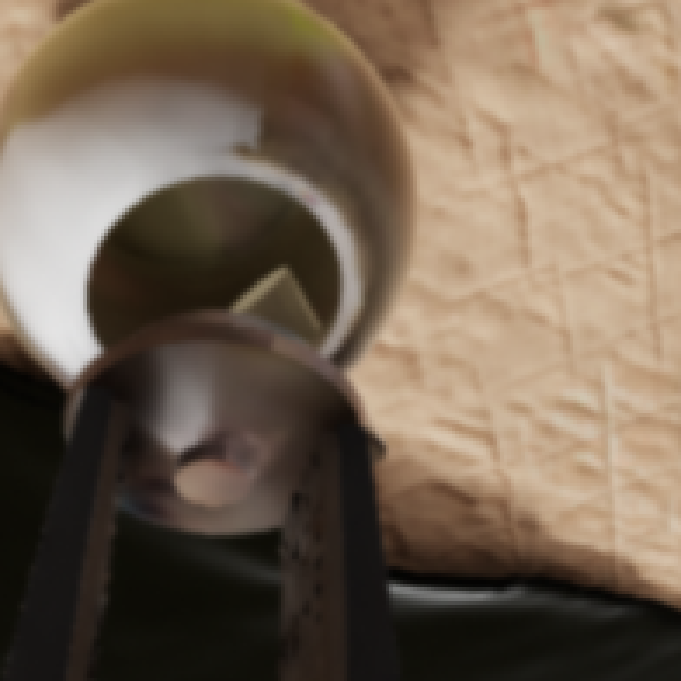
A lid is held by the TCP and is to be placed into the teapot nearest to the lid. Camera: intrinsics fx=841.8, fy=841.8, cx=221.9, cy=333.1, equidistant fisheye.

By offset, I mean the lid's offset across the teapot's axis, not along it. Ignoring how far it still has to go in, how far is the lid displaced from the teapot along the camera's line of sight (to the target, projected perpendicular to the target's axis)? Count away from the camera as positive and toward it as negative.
+14.6 mm
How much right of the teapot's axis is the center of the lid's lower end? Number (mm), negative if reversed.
-2.4
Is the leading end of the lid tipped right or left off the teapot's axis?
right
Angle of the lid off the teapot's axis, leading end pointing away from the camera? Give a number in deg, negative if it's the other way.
-11
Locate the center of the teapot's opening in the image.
[215, 298]
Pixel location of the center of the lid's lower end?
[217, 395]
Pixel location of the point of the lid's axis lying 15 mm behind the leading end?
[212, 470]
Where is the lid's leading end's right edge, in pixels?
[330, 388]
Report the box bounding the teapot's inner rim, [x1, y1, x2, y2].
[86, 175, 342, 404]
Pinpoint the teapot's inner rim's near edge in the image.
[194, 176]
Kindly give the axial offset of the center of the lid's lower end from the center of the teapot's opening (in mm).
4.6 mm
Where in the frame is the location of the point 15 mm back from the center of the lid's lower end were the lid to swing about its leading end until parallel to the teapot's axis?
[227, 454]
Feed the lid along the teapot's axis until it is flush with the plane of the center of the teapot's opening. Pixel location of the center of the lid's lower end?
[215, 379]
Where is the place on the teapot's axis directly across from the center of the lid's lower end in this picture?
[218, 312]
